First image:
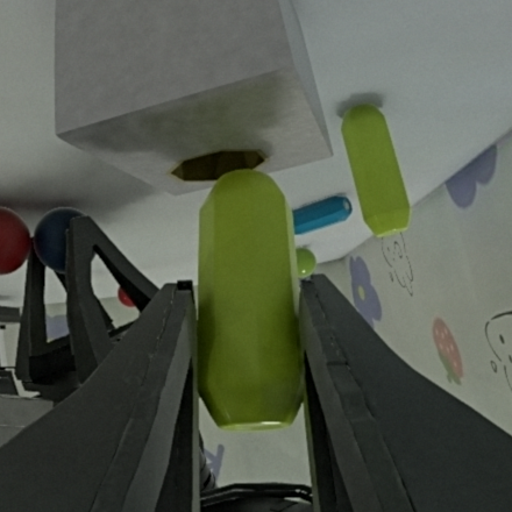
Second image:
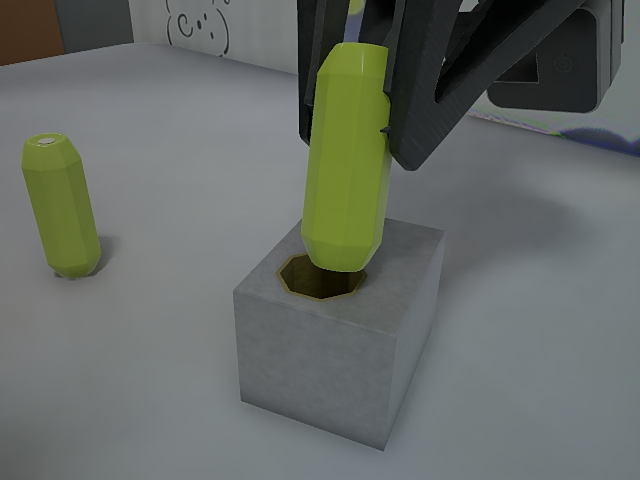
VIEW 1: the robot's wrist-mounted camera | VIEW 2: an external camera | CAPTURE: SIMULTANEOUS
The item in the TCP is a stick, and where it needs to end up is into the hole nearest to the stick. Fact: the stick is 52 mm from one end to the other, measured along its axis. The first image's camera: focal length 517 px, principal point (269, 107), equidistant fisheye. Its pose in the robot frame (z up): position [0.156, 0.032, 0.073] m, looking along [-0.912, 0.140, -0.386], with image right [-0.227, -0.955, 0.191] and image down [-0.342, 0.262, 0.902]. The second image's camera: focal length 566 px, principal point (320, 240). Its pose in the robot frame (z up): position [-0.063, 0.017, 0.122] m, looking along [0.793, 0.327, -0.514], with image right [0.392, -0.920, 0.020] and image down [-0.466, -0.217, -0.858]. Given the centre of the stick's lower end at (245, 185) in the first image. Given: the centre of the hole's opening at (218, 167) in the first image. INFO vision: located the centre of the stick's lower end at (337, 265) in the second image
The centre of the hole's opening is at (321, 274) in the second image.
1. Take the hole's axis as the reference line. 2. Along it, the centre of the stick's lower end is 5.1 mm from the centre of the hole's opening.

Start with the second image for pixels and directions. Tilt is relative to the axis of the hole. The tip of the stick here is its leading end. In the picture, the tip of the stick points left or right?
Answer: left
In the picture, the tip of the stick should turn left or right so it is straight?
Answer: right
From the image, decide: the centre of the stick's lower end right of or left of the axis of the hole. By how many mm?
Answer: 4.1 mm right
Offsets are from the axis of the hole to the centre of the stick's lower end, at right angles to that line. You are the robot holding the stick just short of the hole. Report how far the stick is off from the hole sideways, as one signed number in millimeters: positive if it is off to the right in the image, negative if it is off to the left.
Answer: +4.1 mm
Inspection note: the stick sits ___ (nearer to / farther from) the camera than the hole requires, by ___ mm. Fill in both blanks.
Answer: Nearer to, 3.3 mm
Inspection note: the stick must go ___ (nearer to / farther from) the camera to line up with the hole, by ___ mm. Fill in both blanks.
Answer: Farther from, 3.3 mm
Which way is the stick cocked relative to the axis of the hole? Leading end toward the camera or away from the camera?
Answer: Toward
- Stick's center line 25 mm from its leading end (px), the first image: (248, 290)
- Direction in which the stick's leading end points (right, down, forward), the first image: [-0.05, -0.74, 0.67]
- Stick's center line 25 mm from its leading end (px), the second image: (349, 164)
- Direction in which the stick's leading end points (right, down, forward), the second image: [-0.11, 0.98, 0.19]
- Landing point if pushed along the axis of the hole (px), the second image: (337, 281)
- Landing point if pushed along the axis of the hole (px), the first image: (241, 163)
